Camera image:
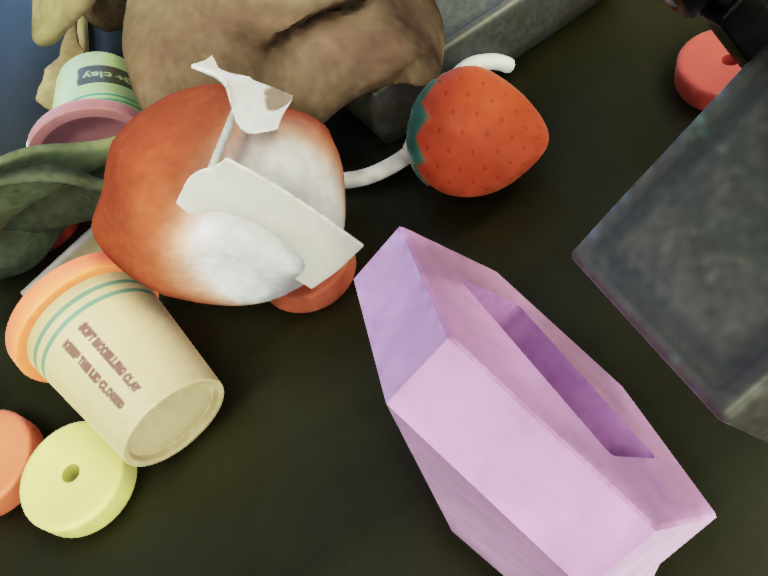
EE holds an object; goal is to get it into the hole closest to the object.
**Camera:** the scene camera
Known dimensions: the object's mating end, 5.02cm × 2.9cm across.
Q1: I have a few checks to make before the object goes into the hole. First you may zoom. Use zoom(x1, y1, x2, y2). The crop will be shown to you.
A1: zoom(320, 136, 760, 576)
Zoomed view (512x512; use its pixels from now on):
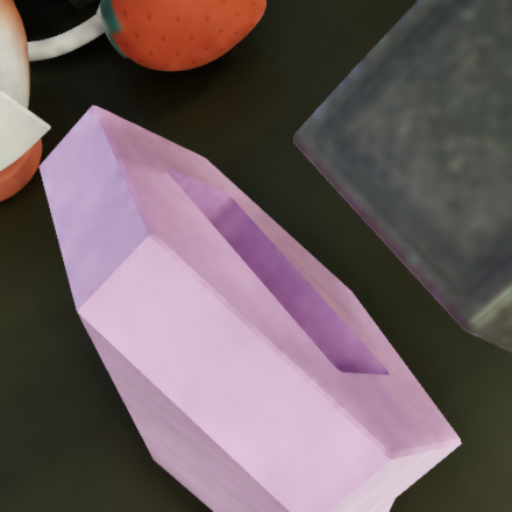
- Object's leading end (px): (404, 248)
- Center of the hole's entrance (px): (275, 269)
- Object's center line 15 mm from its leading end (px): (468, 187)
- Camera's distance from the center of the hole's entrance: 17.7 cm
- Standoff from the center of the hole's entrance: 21.3 mm
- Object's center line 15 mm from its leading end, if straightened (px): (469, 187)
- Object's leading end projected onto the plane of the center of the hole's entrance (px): (318, 328)
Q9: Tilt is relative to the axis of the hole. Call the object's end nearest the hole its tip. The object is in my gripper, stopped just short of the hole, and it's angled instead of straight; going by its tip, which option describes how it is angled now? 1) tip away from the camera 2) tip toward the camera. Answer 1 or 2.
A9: 1
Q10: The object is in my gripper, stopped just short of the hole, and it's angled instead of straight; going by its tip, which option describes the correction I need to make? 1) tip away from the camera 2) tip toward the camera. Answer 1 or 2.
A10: 2
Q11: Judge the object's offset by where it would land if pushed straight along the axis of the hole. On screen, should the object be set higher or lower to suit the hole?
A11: higher
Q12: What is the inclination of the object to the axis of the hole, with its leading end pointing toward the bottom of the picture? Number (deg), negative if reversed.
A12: 1
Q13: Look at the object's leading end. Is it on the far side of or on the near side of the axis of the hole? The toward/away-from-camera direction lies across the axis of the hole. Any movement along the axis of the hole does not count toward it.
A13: Near side
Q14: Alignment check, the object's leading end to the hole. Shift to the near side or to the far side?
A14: Far side
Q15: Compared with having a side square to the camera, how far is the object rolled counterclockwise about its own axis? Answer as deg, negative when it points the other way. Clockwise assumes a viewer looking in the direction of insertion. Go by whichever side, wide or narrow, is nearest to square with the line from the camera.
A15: -29
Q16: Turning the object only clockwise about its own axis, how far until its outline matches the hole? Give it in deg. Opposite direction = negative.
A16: -13
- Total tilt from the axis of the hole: 3 deg
